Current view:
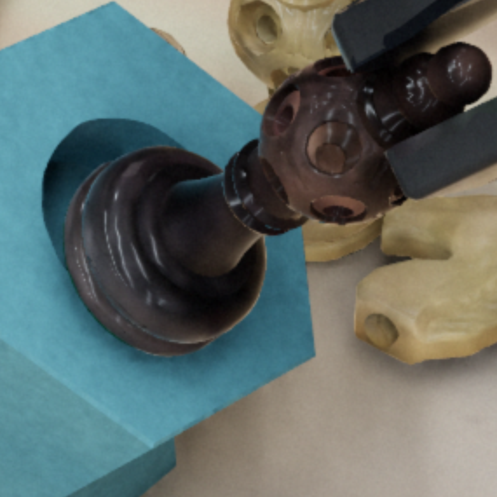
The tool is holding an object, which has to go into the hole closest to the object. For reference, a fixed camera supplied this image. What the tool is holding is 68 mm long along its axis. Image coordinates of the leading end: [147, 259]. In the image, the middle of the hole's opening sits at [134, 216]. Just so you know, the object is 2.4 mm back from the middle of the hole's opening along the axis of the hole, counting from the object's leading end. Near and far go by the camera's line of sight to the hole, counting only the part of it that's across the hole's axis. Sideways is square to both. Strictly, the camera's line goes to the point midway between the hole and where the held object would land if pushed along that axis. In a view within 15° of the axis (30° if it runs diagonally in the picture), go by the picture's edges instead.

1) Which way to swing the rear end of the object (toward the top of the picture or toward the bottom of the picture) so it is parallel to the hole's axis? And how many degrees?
Up, 1°
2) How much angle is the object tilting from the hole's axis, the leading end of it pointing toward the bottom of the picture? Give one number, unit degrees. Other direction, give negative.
-1
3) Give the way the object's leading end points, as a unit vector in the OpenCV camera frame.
[-0.52, 0.33, 0.79]
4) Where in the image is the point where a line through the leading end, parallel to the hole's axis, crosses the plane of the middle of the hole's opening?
[138, 265]
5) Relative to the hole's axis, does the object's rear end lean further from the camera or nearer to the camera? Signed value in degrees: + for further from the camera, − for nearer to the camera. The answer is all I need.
1
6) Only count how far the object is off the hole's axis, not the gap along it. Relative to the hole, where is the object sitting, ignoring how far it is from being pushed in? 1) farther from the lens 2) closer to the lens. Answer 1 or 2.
2
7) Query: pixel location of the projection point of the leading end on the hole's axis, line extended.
[144, 210]
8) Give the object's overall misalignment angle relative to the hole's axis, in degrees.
2°
